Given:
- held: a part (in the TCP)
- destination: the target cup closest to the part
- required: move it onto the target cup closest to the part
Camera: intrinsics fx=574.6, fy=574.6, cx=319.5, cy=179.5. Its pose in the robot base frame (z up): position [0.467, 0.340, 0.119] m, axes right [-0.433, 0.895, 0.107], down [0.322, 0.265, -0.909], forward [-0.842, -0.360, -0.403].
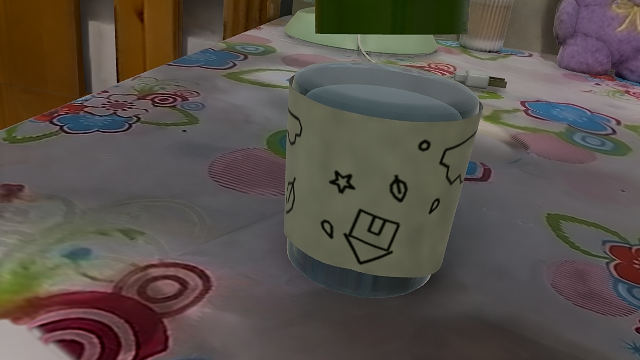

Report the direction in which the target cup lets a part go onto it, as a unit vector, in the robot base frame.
[0.00, 0.00, -1.00]
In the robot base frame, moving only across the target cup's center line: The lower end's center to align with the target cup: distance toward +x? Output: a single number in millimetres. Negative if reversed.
3
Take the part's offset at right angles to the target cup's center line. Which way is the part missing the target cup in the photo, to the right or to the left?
It's missing it to the left.
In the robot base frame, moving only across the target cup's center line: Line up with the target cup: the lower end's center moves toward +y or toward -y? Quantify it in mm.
2 mm +y
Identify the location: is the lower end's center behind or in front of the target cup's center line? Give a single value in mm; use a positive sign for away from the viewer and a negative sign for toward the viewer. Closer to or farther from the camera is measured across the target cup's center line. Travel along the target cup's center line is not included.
3
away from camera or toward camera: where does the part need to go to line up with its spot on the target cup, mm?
toward camera, 3 mm
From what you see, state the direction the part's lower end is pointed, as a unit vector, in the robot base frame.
[0.09, 0.16, -0.98]
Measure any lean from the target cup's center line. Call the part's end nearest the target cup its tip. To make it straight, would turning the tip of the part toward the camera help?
No
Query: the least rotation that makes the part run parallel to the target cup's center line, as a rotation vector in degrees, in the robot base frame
[-9, 5, 0]
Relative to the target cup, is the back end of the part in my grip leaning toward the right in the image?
No
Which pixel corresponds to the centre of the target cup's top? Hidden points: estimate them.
(386, 81)
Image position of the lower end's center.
(390, 33)
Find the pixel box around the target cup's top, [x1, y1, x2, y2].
[297, 59, 477, 108]
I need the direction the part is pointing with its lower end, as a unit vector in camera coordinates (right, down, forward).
[0.00, 0.97, 0.26]
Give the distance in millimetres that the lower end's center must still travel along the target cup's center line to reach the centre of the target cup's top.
16 mm
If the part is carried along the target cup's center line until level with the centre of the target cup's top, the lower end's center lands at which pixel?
(383, 78)
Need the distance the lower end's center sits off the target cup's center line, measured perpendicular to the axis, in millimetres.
4
